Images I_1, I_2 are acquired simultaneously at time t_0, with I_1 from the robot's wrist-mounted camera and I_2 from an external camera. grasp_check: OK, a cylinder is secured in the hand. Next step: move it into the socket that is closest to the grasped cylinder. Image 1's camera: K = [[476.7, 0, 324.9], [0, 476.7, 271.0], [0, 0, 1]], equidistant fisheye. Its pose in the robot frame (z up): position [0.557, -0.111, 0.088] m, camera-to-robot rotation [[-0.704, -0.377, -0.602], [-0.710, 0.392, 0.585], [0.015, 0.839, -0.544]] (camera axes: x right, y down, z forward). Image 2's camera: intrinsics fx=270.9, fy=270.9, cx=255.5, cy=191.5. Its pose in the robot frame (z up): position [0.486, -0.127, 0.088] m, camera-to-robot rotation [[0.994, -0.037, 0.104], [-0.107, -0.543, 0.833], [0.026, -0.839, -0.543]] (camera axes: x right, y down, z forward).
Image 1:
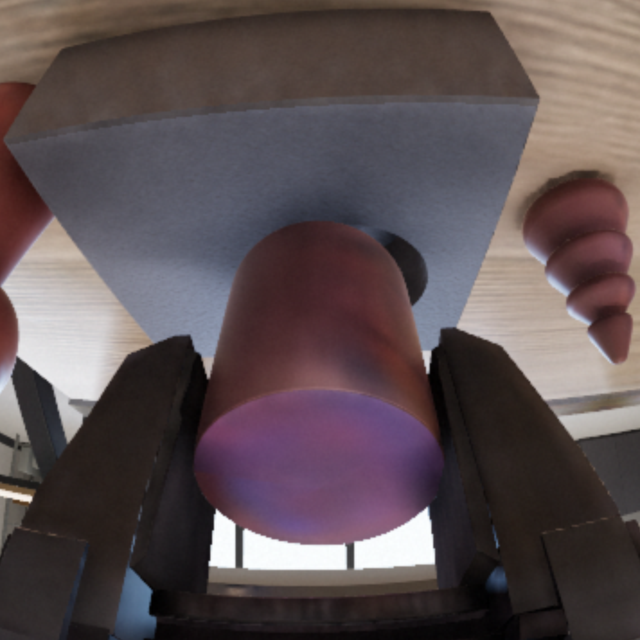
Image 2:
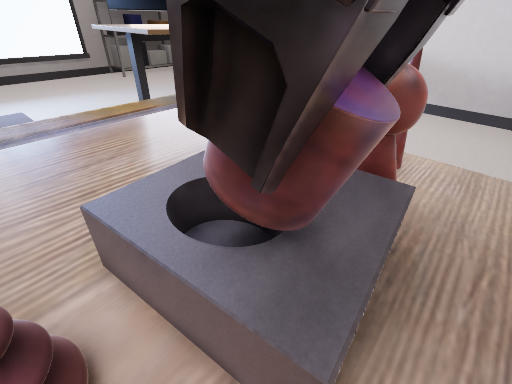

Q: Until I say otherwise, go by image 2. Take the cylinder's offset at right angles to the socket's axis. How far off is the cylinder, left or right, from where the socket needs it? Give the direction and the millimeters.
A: 11.5 mm right
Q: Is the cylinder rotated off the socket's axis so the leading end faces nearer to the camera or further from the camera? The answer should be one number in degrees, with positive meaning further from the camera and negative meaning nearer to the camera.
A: 16
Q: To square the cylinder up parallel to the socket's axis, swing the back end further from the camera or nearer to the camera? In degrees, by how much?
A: 16° further
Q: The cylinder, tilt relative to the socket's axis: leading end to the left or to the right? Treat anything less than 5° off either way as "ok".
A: left
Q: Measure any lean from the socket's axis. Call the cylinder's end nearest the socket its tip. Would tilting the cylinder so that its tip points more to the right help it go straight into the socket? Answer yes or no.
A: yes
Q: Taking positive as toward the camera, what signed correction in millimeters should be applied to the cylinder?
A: -2.8 mm
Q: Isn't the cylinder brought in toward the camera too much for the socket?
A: Yes
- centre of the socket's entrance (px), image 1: (342, 287)
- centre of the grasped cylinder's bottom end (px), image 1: (319, 311)
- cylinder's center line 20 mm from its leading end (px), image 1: (318, 383)
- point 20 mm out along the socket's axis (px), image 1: (345, 368)
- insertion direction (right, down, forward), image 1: [-0.01, -0.84, 0.54]
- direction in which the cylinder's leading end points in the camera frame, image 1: [0.00, -0.54, 0.84]
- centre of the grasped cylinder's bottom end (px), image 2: (260, 180)
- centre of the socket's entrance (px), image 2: (227, 204)
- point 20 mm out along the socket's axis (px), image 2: (225, 154)
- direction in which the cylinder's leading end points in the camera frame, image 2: [-0.35, 0.62, 0.70]
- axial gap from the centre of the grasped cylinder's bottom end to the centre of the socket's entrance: 11.8 mm
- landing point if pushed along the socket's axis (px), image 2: (259, 209)
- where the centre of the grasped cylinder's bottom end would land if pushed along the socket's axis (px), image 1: (318, 262)
